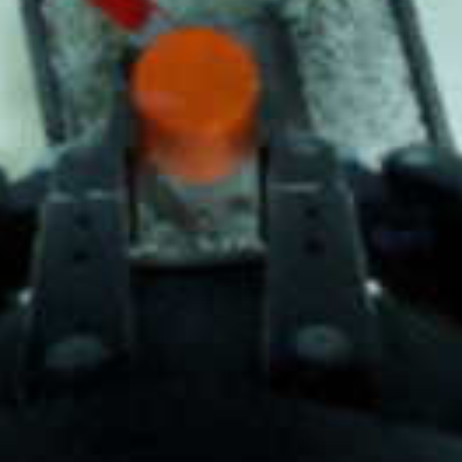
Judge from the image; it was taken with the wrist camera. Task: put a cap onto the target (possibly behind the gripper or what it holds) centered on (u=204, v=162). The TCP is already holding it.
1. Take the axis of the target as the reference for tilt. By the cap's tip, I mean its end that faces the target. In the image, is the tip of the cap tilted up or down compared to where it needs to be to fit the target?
down

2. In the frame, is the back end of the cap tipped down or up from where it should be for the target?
up

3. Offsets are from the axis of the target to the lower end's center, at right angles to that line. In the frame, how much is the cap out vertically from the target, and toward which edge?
7.1 mm, toward the top edge

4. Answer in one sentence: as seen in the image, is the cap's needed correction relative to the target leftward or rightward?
Its needed correction is rightward.

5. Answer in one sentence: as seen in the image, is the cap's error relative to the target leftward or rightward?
Its error is leftward.
